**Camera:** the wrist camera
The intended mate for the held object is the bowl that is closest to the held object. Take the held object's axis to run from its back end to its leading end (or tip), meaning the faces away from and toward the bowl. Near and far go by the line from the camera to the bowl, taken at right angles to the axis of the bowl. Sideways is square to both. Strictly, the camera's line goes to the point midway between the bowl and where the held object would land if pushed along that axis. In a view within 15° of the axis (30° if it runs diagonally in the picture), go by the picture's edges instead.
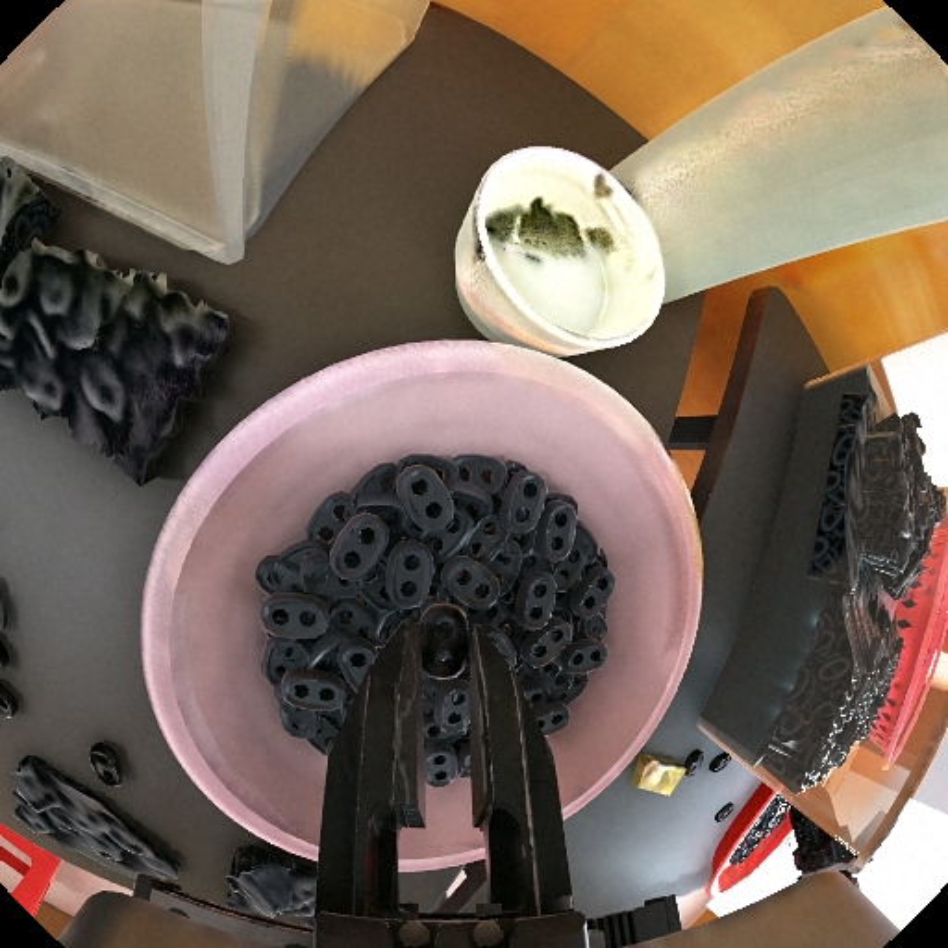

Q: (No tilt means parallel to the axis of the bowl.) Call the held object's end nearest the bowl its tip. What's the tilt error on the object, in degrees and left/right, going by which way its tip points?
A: 14° right
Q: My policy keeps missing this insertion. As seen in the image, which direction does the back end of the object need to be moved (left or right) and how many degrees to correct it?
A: Right, 14 degrees
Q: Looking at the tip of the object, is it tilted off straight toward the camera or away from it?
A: Away
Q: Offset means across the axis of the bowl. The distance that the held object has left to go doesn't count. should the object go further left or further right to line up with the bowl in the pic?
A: further right
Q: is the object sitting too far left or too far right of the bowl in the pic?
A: too far left
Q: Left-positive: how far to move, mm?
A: -2.8 mm
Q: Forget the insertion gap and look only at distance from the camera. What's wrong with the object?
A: Too close to the camera.
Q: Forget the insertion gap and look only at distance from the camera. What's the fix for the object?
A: Move it away from the camera.
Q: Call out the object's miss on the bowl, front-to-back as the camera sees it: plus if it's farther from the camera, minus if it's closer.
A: -19.4 mm
